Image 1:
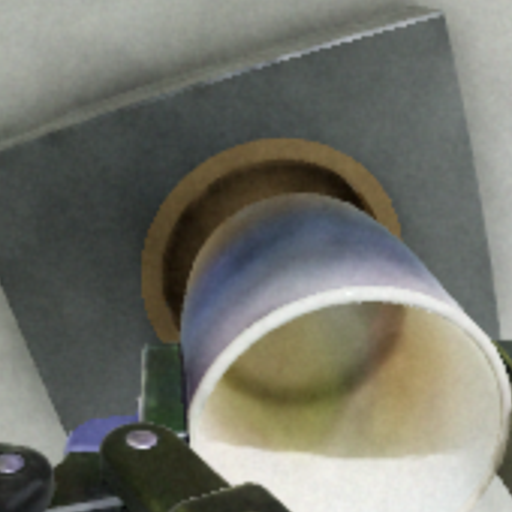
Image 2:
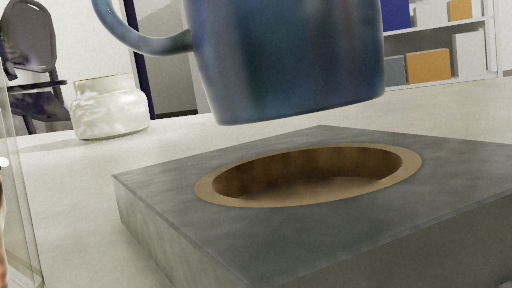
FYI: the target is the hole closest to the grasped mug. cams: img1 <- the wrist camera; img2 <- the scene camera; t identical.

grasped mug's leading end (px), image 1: (295, 296)
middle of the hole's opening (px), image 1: (276, 271)
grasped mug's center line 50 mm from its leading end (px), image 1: (335, 400)
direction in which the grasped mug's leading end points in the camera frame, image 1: [-0.01, -0.44, 0.90]
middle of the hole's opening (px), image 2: (304, 169)
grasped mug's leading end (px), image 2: (299, 110)
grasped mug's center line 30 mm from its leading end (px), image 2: (282, 16)
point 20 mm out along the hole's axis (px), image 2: (296, 108)
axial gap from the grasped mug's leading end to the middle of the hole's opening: 19 mm
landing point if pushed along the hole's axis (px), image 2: (307, 168)
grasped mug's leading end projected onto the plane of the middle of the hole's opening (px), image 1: (277, 268)
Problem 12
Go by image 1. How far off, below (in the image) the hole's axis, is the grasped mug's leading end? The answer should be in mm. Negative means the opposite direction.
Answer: -1
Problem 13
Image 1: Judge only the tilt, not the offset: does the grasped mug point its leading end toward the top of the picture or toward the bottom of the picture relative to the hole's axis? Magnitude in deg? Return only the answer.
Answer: up, 1 deg
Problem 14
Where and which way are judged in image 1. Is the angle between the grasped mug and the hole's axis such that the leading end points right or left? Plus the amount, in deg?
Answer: right, 5 deg
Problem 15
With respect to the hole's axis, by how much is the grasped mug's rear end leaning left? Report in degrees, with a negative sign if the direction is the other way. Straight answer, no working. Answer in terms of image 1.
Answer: 5
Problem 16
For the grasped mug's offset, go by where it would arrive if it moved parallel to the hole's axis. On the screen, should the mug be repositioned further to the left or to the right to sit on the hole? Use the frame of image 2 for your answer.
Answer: It should be repositioned further to the left.
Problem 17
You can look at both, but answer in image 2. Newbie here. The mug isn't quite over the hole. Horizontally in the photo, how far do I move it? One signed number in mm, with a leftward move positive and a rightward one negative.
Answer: +1 mm
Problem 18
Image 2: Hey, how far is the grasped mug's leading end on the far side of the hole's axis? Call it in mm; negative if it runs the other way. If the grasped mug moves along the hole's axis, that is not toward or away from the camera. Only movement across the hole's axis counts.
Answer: 0
